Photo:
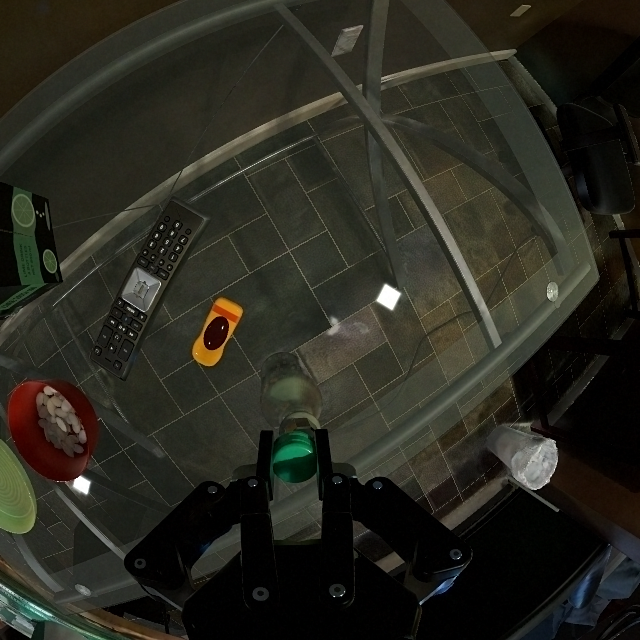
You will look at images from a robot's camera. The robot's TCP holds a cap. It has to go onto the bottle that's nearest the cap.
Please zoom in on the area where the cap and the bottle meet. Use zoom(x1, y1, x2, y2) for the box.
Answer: zoom(230, 380, 340, 490)
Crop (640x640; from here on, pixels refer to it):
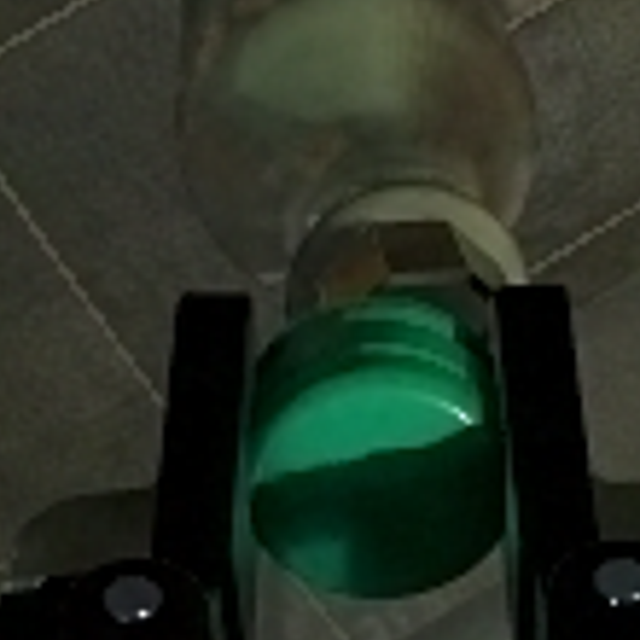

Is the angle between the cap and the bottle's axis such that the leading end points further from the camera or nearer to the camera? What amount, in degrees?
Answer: nearer, 1 degree

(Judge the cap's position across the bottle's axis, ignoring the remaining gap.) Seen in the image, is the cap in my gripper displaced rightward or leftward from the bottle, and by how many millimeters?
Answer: Leftward, 6.4 mm

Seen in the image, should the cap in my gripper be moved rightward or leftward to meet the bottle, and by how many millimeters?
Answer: Rightward, 6.4 mm

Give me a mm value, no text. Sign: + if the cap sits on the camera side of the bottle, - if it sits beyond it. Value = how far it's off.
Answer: -1.8

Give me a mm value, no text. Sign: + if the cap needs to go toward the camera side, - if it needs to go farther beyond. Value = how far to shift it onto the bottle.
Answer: 1.8
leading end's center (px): (376, 406)
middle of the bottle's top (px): (429, 357)
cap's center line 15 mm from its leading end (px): (380, 485)
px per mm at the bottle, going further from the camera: 8.7
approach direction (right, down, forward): [-0.19, -0.09, 0.98]
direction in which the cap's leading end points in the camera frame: [-0.09, -0.12, 0.99]
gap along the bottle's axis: 3.6 mm
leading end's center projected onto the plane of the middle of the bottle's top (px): (372, 390)
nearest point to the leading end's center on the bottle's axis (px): (434, 373)
